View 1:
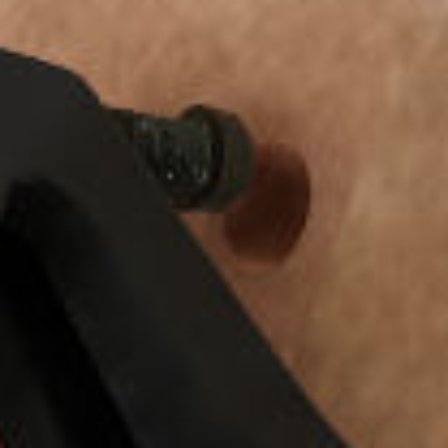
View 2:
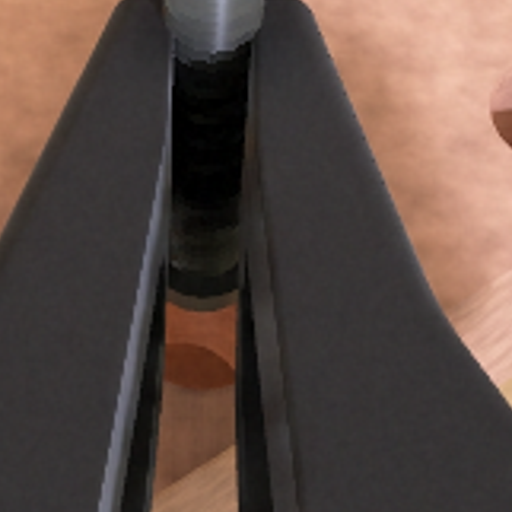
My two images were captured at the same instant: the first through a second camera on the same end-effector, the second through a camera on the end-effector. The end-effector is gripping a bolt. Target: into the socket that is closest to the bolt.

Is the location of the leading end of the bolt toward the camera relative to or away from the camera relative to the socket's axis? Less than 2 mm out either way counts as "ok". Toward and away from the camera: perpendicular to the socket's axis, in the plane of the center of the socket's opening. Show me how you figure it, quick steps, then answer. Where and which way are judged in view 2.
View 2: leading end at [202, 269], socket at [200, 325]
View 1: leading end at [232, 165], socket at [266, 205]
Let g be the gap along the axis, d the offset away from view 2's camera, and s the offset to the right in view 2
s ≈ -0.8 mm
In view 2 it looks 4.1 mm out along the axis: 0.44 g + 0.9 d + 0.01 s = 4.1
In view 1 it looks 3.4 mm out along the axis: 0.76 g + 0.35 d - 0.54 s = 3.4
Solving: g = 2.3 mm, d = 3.4 mm
Final answer: away
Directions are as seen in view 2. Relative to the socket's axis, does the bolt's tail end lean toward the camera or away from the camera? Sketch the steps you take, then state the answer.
Leading end at [202, 269]
30 mm back along its center line: [211, 44]
If it were straight, that would be at [255, 41]
The difference has a component of 11.4 px toward the camera
At about 13.87 px/mm, that's 11.4 / 13.87 = 0.8 mm
Its tail end leans asin(0.8 / 30) = 2° that way, so its leading end points away from the camera
Final answer: toward
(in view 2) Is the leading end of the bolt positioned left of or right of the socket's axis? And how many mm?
0.8 mm left
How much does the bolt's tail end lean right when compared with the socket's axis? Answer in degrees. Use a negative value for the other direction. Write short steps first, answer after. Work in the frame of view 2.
Leading end at [202, 269]
30 mm back along its center line: [211, 44]
If it were straight, that would be at [255, 41]
The difference has a component of 42.0 px left
At about 16.71 px/mm, that's 42.0 / 16.71 = 2.5 mm
Its tail end leans asin(2.5 / 30) = 5° that way, so its leading end points right
Final answer: -5
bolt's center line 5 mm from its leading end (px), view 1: [181, 156]
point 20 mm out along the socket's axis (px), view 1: [66, 155]
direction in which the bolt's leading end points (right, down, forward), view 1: [0.83, 0.16, 0.53]
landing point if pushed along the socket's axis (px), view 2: [199, 283]
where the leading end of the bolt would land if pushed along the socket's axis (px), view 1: [253, 170]
